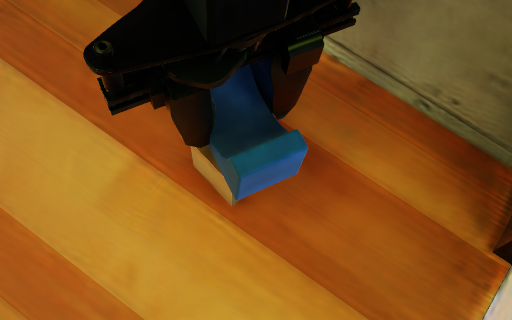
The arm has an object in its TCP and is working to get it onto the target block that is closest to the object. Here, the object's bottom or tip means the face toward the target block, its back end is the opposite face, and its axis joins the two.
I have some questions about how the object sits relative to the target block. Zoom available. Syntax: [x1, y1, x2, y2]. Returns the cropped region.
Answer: [120, 40, 340, 260]
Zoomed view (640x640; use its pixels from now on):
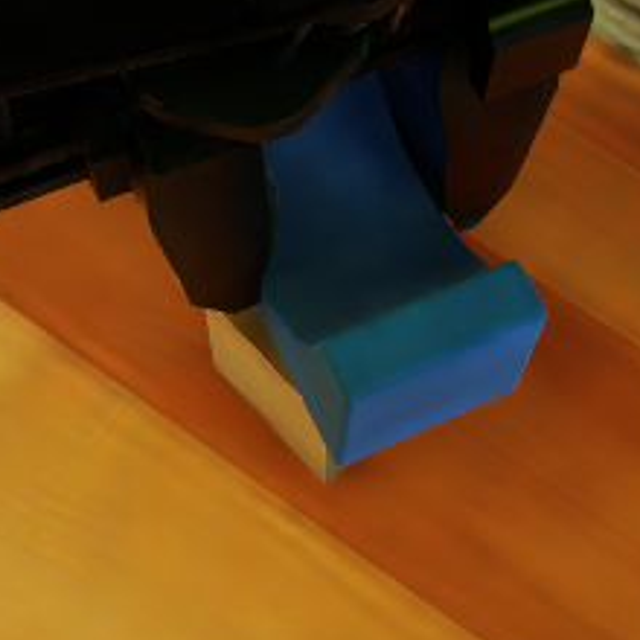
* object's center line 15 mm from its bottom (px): (346, 215)
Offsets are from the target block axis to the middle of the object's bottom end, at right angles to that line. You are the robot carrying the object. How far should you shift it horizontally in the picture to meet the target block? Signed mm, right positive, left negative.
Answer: -1 mm
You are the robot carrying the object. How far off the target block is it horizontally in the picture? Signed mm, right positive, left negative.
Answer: +1 mm
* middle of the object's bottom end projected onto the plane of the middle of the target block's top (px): (338, 285)
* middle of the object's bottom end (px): (338, 260)
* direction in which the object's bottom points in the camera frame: [-0.10, 0.37, 0.92]
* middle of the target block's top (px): (332, 301)
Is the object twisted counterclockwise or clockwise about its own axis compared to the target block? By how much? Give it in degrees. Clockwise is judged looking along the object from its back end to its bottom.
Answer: 16° clockwise
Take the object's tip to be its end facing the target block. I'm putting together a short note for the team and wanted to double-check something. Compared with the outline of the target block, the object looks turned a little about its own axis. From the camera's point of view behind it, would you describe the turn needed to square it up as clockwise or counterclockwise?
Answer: Counterclockwise
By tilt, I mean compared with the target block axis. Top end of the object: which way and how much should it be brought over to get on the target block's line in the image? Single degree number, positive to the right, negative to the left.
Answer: -3°
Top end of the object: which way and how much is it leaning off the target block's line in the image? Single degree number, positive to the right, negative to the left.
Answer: 3°
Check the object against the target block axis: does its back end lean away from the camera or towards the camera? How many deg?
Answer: 0°
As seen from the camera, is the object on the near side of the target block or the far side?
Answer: far
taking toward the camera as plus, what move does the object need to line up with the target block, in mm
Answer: +3 mm
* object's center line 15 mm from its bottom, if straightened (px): (340, 215)
